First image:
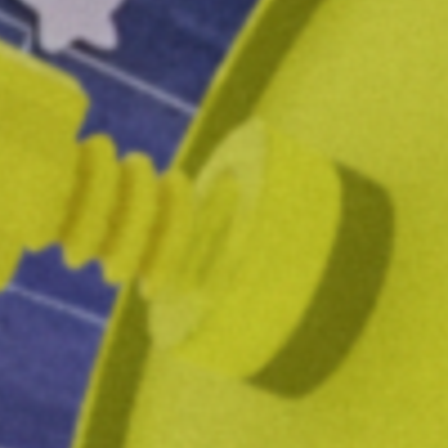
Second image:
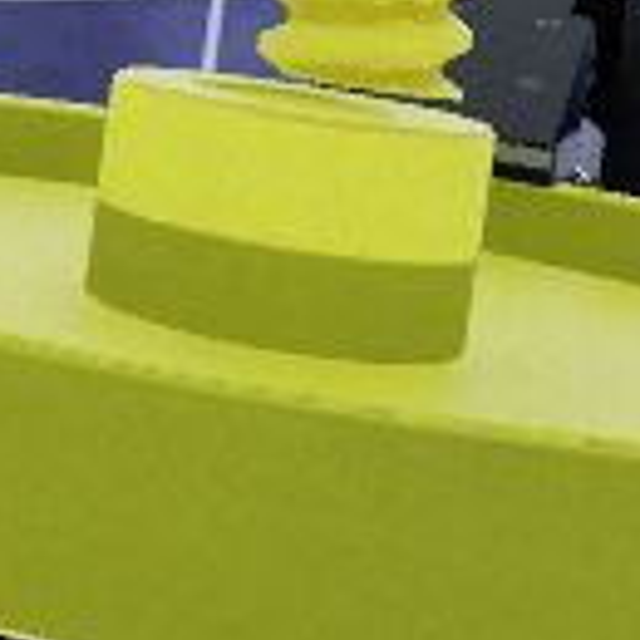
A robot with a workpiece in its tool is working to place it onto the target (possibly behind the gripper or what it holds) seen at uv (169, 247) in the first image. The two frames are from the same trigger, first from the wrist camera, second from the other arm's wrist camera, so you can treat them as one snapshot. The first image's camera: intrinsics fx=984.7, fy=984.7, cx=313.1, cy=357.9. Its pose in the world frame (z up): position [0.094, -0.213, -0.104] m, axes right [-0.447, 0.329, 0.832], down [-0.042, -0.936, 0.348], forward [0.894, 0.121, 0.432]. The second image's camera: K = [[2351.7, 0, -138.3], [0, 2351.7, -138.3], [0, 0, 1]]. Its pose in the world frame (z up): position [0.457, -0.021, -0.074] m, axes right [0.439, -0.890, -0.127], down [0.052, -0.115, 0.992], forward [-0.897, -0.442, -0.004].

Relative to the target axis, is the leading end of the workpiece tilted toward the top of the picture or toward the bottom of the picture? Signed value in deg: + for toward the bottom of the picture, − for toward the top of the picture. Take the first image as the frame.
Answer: 0.7
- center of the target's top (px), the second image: [367, 83]
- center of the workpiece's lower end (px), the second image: [302, 98]
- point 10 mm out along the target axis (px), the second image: [355, 176]
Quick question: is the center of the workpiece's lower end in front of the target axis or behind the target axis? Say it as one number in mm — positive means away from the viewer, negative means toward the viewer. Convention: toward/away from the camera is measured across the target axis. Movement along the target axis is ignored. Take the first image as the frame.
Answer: -6.1
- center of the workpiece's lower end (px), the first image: [203, 234]
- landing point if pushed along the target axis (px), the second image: [305, 73]
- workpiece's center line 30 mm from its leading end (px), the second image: [263, 370]
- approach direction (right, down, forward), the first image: [-0.83, -0.35, -0.43]
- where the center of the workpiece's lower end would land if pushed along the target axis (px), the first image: [188, 227]
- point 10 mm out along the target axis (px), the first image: [220, 269]
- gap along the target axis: 2.8 mm
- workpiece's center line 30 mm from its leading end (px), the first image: [352, 300]
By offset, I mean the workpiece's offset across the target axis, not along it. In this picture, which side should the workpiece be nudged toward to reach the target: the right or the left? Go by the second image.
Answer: It should be nudged toward the right.
